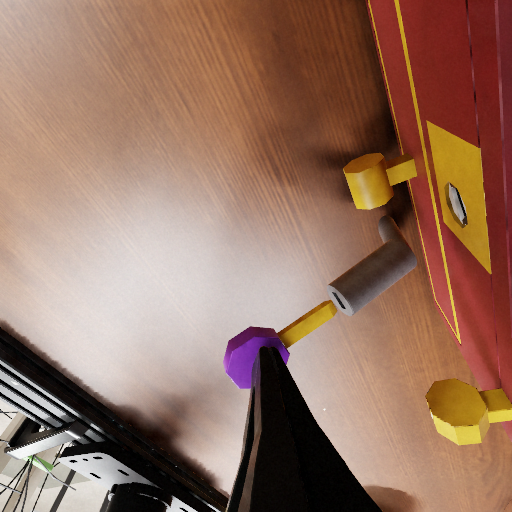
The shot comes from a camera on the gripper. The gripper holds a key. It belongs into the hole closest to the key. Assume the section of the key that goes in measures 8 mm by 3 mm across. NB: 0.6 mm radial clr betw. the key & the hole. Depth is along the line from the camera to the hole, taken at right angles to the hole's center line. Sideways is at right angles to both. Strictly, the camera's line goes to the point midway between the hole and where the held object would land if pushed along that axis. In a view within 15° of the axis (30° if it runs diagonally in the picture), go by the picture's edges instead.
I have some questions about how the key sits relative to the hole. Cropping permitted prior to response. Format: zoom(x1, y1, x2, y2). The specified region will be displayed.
zoom(280, 260, 380, 360)
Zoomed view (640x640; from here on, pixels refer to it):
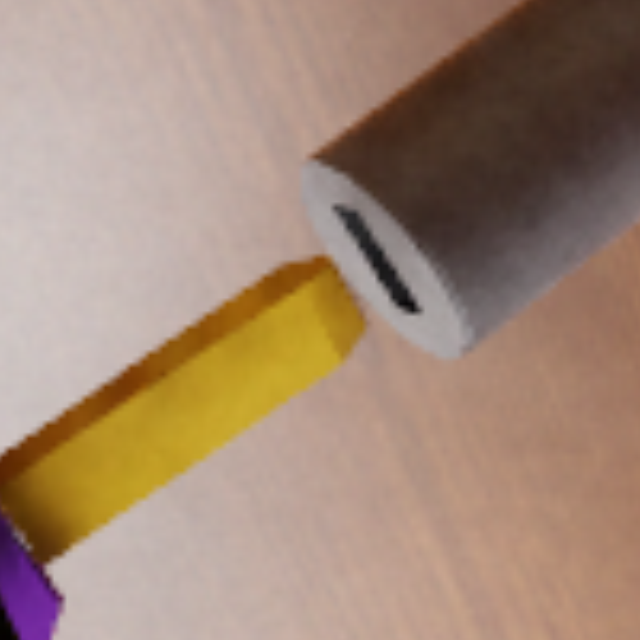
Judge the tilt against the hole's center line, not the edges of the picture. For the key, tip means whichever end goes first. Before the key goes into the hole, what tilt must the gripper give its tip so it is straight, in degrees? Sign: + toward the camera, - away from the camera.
-7°
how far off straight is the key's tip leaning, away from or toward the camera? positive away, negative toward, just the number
-7°
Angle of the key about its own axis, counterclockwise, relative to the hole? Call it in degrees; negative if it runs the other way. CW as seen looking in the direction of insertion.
-21
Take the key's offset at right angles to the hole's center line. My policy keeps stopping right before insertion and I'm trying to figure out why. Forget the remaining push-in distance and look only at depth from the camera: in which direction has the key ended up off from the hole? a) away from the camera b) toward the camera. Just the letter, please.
b
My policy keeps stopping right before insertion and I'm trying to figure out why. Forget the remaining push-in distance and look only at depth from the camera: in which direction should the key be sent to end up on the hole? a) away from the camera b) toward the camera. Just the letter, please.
a
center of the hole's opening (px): [377, 260]
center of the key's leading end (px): [348, 290]
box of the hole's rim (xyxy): [331, 205, 425, 317]
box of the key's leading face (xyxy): [321, 248, 374, 331]
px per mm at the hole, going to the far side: 4.3
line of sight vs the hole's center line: 72°
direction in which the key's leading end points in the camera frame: [0.84, -0.55, 0.05]
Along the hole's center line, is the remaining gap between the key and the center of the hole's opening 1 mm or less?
no
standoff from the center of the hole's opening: 5 mm
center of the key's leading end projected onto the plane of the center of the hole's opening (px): [402, 249]
